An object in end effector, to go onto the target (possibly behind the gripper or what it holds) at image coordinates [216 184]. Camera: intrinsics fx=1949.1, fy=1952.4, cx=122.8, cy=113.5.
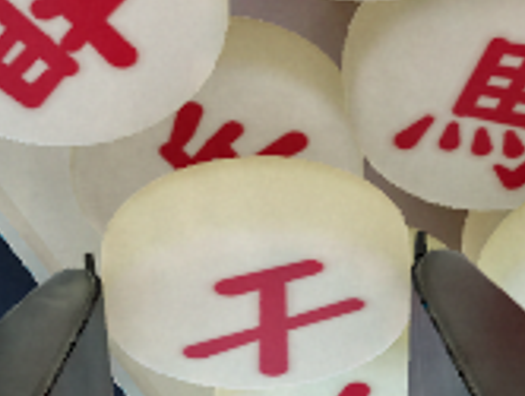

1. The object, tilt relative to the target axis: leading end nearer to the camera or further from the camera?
Nearer

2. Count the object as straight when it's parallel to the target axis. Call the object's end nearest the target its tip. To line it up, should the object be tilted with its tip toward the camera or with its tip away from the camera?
Tilt it 13.6° with its tip away from the camera.

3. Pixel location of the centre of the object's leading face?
[253, 232]

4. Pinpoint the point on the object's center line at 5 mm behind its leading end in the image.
[256, 282]

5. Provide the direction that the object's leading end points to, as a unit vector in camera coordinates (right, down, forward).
[0.00, -0.81, 0.58]

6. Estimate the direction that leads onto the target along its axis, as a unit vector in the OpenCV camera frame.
[0.02, -0.65, 0.76]

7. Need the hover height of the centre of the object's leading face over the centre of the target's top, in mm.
6 mm

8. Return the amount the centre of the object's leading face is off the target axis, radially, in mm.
3 mm
